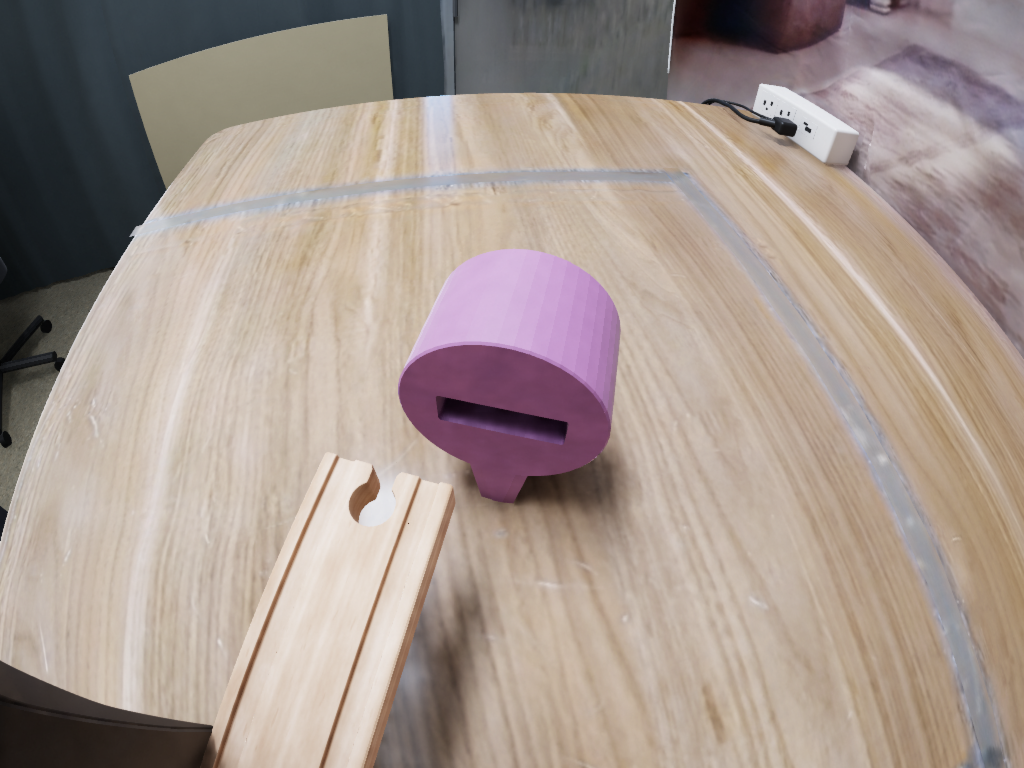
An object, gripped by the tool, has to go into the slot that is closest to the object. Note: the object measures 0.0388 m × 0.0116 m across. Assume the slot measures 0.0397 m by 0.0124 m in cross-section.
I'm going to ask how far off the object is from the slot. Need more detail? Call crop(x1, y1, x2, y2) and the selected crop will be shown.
crop(150, 178, 740, 768)
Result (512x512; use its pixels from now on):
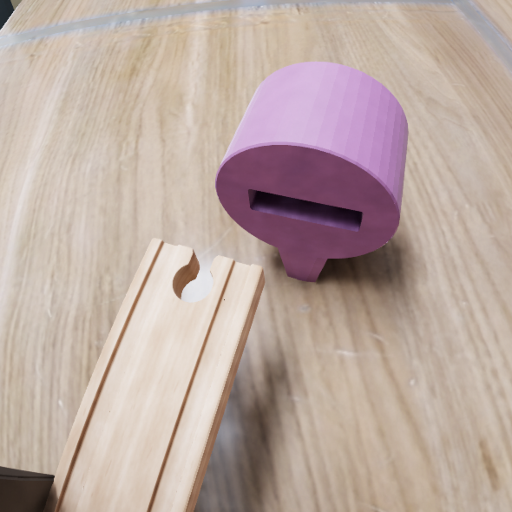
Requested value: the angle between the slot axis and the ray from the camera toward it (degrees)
56
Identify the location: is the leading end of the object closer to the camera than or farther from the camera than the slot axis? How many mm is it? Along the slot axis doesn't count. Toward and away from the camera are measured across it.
8.3 mm farther
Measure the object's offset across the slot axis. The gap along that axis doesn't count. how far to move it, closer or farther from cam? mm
closer, 8.3 mm
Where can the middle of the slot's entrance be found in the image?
(304, 210)
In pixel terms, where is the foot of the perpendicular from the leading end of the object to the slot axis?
(286, 274)
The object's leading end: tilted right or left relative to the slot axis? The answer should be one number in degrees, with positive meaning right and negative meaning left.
1
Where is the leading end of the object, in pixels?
(208, 258)
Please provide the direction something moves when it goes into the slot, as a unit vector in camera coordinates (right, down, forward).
[0.21, -0.76, 0.62]
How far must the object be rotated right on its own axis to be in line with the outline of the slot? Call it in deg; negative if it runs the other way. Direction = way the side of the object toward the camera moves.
1
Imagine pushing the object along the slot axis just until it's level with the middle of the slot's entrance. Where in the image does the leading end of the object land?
(232, 199)
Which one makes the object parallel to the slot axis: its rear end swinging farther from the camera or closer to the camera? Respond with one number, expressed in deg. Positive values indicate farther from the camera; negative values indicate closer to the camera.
-1
